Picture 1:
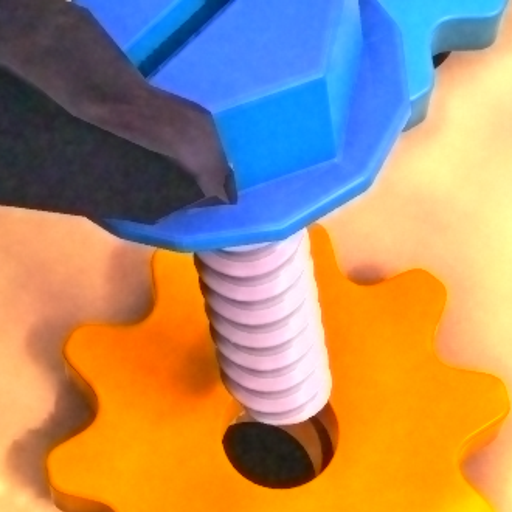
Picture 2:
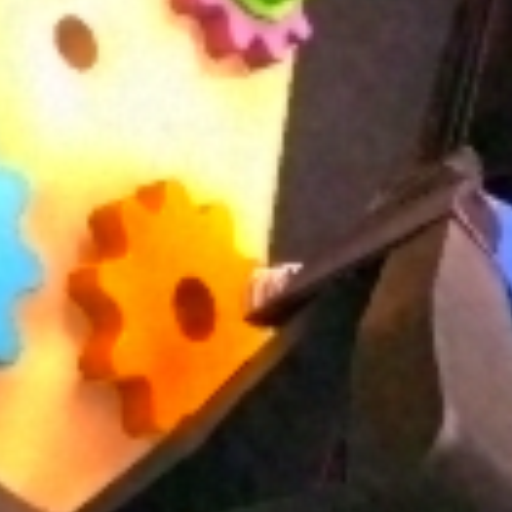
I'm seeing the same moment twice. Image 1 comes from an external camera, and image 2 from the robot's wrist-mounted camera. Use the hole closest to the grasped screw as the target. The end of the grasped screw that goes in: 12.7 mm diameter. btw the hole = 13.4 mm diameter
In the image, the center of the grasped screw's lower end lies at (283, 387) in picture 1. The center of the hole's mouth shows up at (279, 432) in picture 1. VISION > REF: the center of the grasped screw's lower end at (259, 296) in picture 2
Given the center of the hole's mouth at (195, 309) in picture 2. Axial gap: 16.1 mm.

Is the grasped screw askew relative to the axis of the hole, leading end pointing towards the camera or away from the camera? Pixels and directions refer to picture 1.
Towards

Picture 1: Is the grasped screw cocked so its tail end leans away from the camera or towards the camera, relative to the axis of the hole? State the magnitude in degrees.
Away, 15°

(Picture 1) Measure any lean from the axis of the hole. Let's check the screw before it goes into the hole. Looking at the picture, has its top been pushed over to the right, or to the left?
Left

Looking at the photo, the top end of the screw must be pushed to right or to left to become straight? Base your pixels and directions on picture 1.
right
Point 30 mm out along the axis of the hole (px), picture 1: (290, 345)
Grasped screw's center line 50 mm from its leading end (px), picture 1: (223, 78)
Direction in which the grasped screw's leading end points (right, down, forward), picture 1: [0.13, 0.53, 0.84]
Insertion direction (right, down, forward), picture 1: [-0.01, 0.29, 0.96]
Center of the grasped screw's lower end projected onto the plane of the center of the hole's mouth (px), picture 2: (195, 310)
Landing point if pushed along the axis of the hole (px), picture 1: (277, 432)

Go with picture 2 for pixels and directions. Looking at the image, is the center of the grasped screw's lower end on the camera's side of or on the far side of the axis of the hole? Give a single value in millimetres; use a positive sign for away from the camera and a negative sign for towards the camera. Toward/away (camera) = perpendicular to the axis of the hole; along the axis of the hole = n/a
-0.1

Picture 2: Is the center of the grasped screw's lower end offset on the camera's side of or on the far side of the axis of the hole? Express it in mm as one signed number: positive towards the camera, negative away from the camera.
0.1
